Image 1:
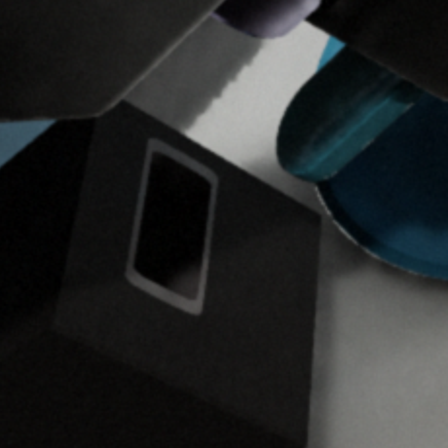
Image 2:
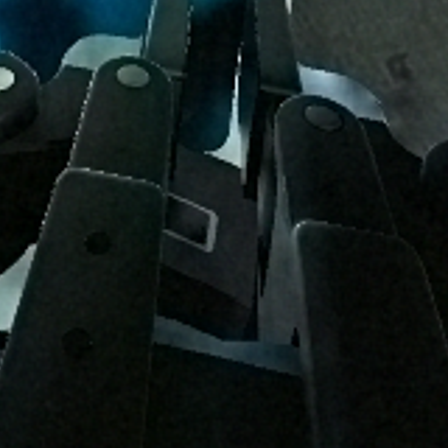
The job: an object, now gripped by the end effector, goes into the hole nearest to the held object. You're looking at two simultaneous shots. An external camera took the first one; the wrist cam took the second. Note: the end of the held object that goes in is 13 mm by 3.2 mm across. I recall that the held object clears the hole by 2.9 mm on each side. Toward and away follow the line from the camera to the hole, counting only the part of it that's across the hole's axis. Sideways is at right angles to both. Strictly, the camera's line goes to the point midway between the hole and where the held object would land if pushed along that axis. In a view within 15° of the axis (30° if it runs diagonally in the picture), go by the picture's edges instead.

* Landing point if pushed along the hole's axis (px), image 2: (176, 212)
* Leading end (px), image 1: (284, 160)
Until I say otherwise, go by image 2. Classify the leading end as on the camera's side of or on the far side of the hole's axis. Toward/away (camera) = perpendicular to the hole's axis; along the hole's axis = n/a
Far side
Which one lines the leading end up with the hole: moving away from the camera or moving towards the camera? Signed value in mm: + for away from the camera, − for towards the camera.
-1
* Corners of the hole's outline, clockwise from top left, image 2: (135, 180), (211, 213), (205, 247), (126, 211)
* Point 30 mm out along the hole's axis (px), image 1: (347, 97)
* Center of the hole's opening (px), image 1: (174, 224)
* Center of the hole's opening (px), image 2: (169, 212)
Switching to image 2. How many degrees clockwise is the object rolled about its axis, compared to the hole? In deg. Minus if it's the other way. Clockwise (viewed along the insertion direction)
-5
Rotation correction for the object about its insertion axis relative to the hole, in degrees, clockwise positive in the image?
+5
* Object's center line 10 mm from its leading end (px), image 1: (344, 105)
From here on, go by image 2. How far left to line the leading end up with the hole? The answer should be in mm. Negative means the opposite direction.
1
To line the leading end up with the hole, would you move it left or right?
Left
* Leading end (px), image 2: (197, 148)
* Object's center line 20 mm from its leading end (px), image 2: (206, 70)
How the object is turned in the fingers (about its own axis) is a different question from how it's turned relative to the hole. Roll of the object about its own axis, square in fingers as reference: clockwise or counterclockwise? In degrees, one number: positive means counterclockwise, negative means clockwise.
-1
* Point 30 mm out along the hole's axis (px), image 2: (203, 107)
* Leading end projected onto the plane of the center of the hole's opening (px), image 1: (178, 237)
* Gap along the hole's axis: 19 mm
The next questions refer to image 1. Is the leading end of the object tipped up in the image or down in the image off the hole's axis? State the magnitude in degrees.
6 deg down
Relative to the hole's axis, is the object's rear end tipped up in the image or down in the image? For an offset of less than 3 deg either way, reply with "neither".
Up
